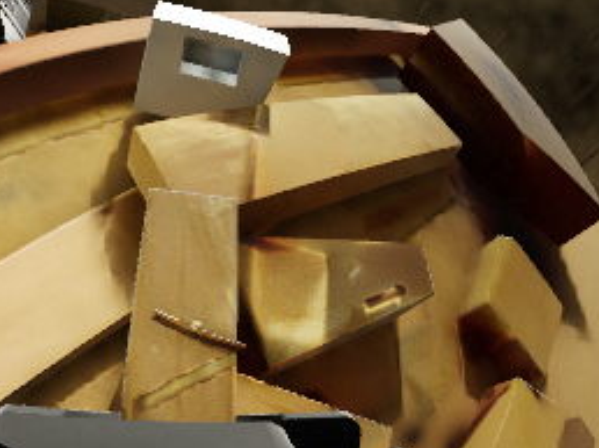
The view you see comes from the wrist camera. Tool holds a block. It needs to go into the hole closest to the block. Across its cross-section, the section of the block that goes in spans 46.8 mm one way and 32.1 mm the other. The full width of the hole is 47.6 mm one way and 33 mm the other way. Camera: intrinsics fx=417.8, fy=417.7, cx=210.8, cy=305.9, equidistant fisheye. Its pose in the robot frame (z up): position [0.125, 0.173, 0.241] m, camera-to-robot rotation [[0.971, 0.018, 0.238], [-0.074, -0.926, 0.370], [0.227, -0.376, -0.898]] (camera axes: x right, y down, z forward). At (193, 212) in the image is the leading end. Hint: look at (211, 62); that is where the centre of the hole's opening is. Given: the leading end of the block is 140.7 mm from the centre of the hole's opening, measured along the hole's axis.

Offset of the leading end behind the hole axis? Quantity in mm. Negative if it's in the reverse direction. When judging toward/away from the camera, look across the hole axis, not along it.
-0.1

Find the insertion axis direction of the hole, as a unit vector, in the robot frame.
[0.14, 0.99, 0.00]

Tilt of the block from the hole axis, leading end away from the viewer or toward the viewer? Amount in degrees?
away, 2°

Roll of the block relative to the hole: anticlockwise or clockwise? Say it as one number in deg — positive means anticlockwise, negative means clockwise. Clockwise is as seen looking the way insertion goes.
+8

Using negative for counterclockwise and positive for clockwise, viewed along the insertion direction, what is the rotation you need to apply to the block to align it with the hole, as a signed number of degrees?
+8°

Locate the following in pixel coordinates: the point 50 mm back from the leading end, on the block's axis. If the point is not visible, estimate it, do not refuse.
(185, 298)

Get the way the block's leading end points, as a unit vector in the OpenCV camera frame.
[0.06, -0.90, 0.43]

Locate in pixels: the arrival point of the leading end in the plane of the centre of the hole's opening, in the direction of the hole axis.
(211, 62)

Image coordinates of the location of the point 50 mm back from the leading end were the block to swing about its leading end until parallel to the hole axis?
(184, 300)

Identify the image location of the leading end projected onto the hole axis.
(193, 212)
